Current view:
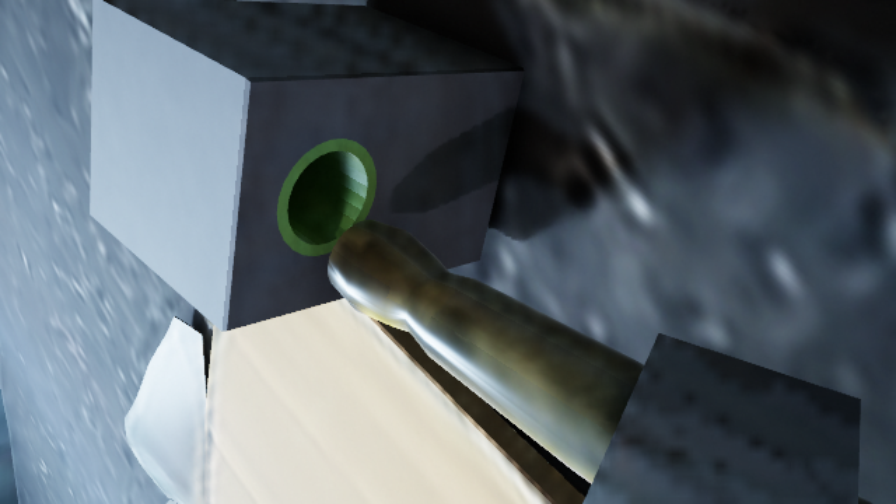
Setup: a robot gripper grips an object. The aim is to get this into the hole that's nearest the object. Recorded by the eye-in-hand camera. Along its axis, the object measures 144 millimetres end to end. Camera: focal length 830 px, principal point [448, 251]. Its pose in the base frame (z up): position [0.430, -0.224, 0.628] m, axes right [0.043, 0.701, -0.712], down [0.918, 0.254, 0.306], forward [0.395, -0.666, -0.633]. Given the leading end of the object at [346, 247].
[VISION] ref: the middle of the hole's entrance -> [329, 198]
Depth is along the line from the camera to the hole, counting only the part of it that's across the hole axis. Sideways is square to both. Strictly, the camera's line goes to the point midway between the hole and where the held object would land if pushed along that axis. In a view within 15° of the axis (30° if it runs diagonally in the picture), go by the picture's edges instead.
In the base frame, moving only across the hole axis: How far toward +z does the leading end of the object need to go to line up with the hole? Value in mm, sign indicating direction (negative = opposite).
-0.4
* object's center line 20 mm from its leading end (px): [470, 330]
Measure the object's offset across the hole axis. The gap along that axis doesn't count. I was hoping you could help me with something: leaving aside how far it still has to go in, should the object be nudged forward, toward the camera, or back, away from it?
forward
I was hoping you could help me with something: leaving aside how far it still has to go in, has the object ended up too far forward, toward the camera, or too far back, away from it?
back
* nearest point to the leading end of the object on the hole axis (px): [350, 212]
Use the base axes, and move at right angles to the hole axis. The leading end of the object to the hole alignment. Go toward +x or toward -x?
-x
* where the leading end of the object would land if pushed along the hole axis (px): [325, 233]
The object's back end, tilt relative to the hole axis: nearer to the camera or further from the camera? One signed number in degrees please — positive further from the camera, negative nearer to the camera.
4
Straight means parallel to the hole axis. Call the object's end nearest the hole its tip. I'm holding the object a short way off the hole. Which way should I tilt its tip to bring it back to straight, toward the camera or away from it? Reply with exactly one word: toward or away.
away
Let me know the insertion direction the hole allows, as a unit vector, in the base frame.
[-0.19, -0.98, 0.00]
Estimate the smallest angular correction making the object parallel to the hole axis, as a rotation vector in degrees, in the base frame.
[3, -1, 3]
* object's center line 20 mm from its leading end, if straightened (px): [464, 326]
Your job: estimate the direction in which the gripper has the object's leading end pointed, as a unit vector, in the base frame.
[-0.23, -0.97, 0.05]
